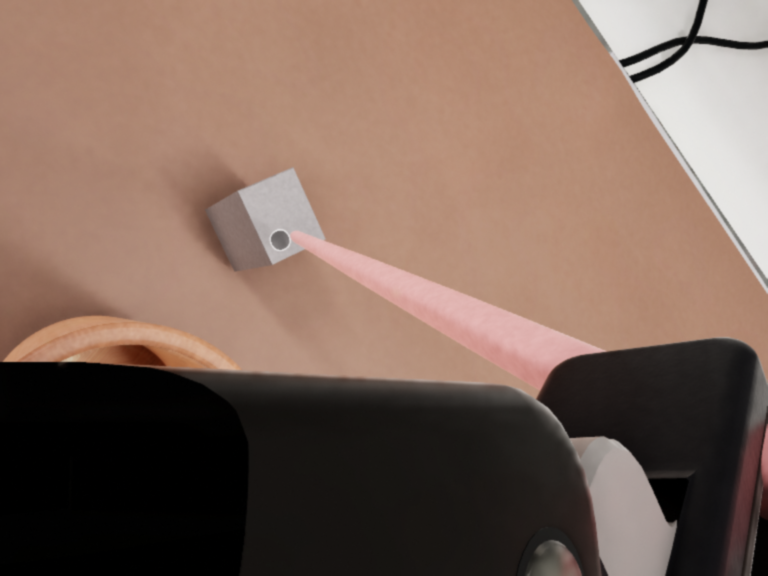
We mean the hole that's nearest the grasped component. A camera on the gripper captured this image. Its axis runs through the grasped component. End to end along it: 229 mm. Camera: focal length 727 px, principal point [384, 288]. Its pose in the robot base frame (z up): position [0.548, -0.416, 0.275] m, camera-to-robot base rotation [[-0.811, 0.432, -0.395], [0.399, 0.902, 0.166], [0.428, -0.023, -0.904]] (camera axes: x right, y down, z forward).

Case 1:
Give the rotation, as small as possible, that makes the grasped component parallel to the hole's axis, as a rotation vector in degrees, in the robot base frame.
[7, -10, 0]
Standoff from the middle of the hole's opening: 17.2 mm
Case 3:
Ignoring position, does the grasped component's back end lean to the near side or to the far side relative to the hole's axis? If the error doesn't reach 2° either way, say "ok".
Near side
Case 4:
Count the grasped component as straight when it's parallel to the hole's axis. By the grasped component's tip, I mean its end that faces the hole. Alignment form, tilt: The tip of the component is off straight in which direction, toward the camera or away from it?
The tip is off straight by 9° away from the camera.
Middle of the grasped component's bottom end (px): [294, 235]
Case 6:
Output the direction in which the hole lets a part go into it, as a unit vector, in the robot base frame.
[0.00, 0.00, -1.00]
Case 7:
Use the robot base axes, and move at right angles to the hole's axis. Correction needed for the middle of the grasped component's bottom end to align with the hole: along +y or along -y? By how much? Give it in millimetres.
+y, 0.2 mm
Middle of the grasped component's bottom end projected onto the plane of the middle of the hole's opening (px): [280, 239]
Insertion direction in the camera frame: [-0.43, 0.02, 0.90]
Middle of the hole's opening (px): [280, 240]
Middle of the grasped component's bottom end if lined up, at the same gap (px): [294, 236]
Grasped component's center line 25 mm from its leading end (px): [310, 243]
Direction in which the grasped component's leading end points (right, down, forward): [-0.32, -0.17, 0.93]
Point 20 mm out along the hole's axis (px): [297, 235]
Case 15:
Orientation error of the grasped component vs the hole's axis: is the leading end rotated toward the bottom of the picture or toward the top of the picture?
Up
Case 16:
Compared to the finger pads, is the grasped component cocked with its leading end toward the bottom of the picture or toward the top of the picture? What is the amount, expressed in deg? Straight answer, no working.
Up, 1°
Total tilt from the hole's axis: 13°
